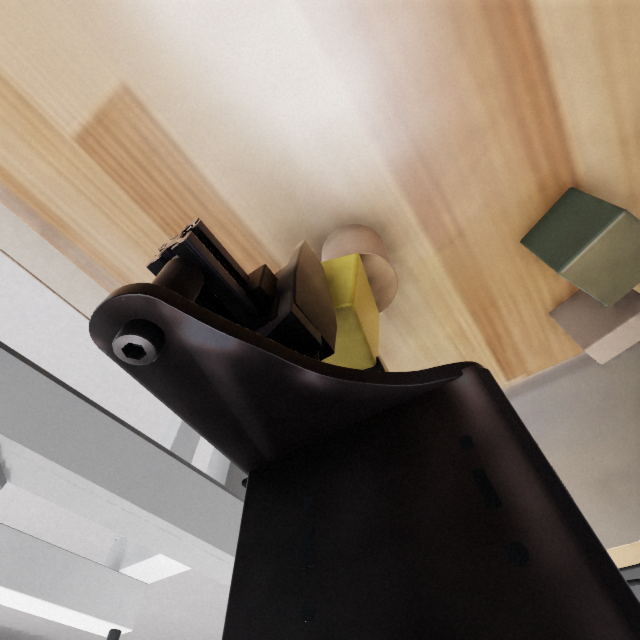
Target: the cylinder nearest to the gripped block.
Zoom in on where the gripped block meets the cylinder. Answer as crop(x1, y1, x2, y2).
crop(240, 180, 490, 430)
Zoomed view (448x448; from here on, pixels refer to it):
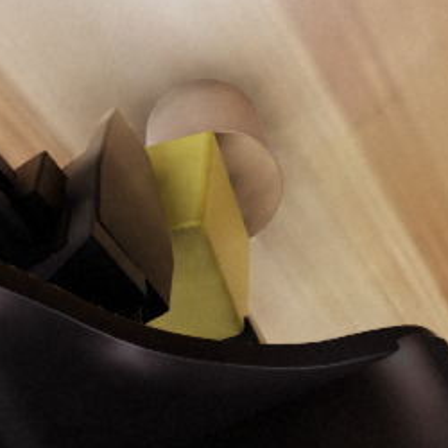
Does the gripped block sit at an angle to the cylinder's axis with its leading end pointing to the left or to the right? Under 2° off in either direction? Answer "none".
Right
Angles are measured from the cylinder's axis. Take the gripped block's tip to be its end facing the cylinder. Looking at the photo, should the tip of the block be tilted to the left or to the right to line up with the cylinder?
To the left.
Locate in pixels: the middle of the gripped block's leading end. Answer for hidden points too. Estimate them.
(162, 203)
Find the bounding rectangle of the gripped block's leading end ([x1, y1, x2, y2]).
[69, 127, 251, 266]
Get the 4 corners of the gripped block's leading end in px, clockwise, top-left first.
(69, 163), (213, 127), (251, 241), (121, 266)
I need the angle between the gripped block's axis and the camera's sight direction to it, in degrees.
36°
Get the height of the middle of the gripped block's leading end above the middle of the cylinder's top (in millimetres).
3.6 mm
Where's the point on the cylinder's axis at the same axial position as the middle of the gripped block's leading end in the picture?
(217, 203)
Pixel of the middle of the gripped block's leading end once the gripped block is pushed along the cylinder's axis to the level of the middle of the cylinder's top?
(162, 194)
